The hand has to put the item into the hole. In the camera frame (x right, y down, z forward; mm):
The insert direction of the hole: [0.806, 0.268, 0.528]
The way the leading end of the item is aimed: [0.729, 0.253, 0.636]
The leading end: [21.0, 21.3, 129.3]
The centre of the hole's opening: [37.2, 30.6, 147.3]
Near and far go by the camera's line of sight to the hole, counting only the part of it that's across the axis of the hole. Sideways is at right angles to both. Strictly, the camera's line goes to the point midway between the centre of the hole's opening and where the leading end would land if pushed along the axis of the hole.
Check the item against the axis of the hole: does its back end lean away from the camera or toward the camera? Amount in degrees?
toward, 7.6°

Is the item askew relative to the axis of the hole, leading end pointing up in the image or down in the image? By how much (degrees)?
up, 0.6°

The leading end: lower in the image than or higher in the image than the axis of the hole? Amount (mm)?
higher, 2.8 mm

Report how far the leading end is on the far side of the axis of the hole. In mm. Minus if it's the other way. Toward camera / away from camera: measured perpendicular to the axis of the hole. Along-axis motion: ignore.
-6.1
